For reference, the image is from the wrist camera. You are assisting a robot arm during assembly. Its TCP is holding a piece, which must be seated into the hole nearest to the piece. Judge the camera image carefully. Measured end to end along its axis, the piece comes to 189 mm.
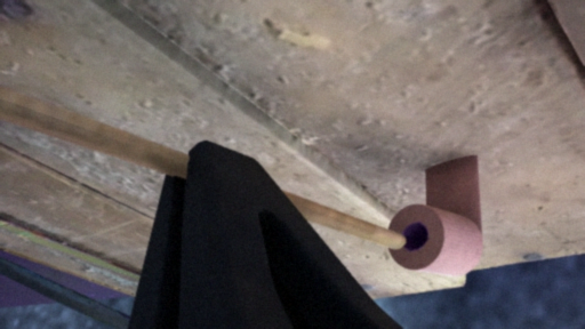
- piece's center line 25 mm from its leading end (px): (339, 221)
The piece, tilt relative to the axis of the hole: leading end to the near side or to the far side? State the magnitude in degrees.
1 degree to the far side
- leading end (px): (398, 242)
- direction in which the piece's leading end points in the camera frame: [0.62, 0.26, 0.74]
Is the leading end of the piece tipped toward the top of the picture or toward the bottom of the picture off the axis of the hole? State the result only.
down
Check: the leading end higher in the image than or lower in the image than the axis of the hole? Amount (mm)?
2 mm lower
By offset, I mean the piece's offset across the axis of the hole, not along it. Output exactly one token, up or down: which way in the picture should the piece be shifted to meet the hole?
up
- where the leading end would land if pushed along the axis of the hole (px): (411, 244)
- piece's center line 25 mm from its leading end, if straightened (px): (336, 229)
